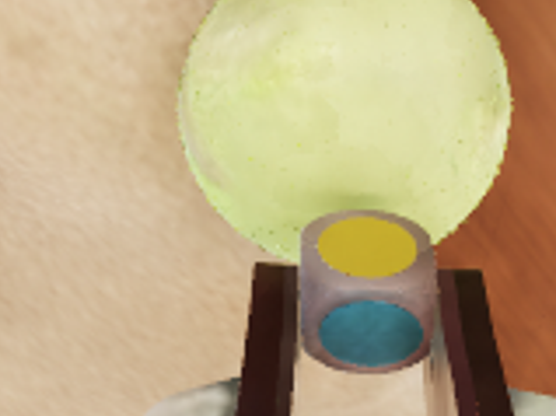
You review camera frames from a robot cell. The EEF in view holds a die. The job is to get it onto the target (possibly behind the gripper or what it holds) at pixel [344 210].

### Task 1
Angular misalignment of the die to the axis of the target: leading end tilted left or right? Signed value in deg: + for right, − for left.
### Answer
-0.3
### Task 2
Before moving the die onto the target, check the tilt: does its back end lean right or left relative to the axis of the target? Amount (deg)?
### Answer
Right, 0.3°
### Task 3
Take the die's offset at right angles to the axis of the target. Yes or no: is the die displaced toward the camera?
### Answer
Yes
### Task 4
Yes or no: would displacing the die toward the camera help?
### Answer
No
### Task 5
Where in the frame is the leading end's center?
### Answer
(362, 252)
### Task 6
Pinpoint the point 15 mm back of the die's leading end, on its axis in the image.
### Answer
(365, 317)
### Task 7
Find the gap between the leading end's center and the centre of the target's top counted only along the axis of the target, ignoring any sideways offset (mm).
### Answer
13.4 mm
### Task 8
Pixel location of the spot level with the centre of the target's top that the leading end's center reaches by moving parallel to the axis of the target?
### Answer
(360, 201)
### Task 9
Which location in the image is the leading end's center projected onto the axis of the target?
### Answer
(345, 261)
